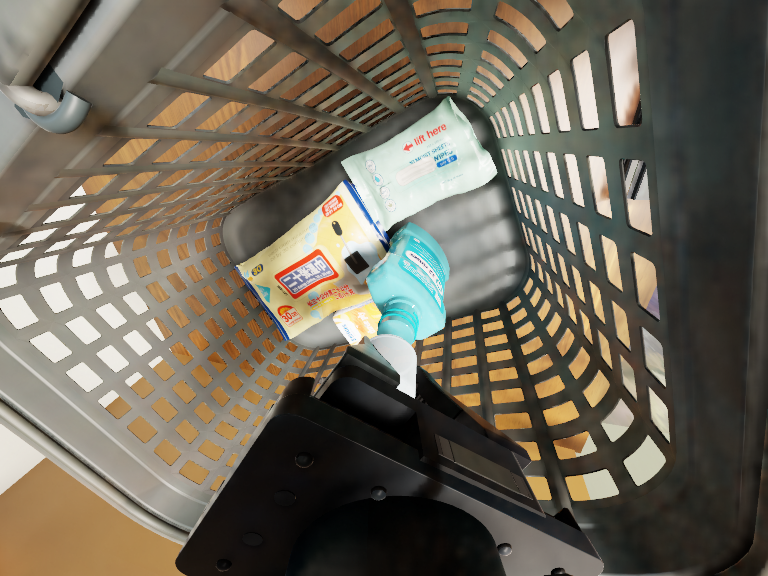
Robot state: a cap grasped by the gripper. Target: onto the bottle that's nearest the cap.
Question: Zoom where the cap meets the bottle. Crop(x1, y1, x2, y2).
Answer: crop(330, 280, 440, 390)
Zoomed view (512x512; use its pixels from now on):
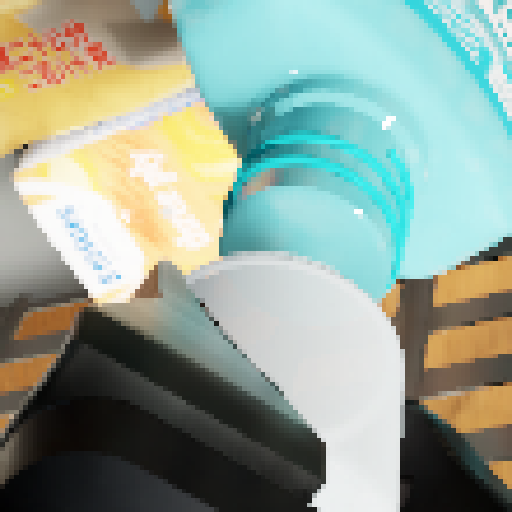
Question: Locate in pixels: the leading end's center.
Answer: x=271, y=341
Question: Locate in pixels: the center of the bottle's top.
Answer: x=302, y=262
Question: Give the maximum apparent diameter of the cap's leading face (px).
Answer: 229
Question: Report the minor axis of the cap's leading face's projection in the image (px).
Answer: 171
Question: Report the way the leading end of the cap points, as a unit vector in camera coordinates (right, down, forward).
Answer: [0.10, -0.49, 0.86]
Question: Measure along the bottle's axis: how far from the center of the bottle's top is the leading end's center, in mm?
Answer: 24 mm
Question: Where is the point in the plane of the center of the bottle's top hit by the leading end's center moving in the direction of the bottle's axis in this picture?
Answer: x=306, y=232
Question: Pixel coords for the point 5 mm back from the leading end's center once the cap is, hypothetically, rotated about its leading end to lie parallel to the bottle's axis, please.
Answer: x=262, y=368
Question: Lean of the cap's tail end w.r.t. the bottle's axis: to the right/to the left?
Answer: Right
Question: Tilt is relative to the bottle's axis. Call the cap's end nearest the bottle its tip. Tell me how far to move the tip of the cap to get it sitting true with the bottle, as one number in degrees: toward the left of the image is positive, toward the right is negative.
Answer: -7.6°
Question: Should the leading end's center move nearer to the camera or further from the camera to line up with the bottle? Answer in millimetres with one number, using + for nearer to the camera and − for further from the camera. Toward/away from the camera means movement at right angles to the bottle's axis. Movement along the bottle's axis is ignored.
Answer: -6
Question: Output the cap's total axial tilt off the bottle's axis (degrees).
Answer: 7.8
